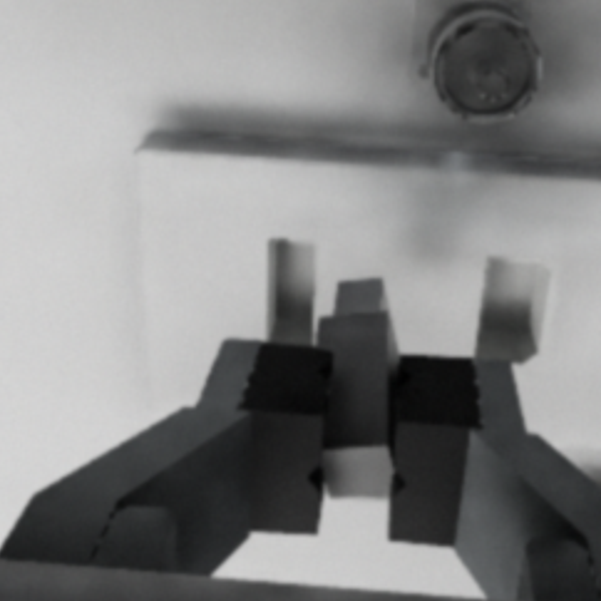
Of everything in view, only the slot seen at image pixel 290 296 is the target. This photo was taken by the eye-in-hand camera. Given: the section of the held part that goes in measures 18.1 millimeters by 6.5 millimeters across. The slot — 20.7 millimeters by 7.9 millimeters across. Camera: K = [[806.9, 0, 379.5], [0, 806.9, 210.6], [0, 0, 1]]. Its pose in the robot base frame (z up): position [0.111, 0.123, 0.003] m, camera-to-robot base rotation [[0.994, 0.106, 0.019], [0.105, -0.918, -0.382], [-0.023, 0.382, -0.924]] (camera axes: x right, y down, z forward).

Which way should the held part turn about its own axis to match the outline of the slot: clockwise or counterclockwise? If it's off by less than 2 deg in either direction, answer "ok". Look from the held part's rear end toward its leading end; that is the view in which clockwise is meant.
clockwise
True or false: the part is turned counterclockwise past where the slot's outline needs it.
True
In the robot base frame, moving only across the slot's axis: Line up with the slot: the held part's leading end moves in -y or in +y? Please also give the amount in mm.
4.8 mm -y
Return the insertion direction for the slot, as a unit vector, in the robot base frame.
[0.00, 0.00, -1.00]
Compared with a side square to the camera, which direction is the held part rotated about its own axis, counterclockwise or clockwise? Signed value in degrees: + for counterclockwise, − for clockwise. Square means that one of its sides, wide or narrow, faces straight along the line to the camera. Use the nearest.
14
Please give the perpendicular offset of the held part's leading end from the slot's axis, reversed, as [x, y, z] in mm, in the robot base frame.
[-13.5, -4.8, 0.0]
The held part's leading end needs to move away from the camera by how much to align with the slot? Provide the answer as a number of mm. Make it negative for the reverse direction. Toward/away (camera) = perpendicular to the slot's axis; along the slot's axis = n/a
5.6
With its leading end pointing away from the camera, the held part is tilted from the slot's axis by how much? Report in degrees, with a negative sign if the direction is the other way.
-13
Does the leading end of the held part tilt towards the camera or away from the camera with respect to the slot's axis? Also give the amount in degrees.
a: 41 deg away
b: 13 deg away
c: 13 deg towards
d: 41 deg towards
c
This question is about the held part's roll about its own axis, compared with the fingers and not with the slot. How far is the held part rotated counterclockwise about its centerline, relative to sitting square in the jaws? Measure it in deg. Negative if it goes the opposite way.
13
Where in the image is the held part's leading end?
(371, 325)
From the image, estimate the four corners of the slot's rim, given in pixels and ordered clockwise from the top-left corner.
(267, 238), (316, 241), (312, 350), (266, 347)
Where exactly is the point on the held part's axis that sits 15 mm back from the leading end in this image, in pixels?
(364, 404)
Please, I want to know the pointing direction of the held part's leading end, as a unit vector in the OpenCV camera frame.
[0.05, -0.59, 0.81]
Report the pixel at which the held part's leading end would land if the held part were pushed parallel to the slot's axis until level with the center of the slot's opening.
(374, 279)
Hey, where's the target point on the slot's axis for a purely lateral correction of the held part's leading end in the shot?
(278, 344)
